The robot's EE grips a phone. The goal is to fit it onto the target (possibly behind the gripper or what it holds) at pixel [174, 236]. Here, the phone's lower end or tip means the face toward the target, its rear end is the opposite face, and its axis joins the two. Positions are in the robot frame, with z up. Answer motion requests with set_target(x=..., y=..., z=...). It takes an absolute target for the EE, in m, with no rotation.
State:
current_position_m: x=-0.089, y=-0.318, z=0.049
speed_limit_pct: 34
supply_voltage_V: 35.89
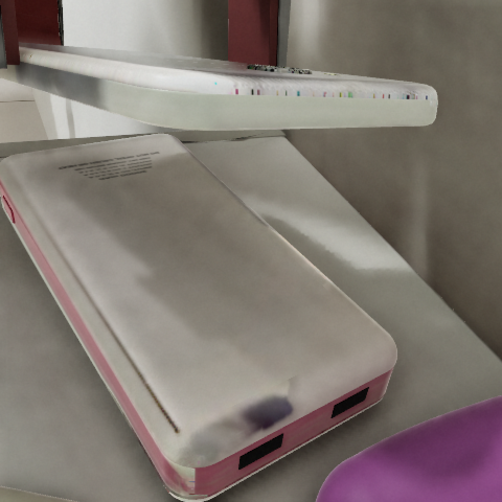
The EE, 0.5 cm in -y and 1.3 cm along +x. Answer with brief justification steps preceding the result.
Now at x=-0.089, y=-0.318, z=0.049
Move by x=0.013, y=-0.005, z=0.000
x: -0.089 + 0.013 = -0.076
y: -0.318 - 0.005 = -0.323
z: 0.049 + 0.000 = 0.049
Final answer: set_target(x=-0.076, y=-0.323, z=0.049)
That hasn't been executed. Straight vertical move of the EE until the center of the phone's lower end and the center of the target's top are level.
set_target(x=-0.089, y=-0.318, z=0.000)
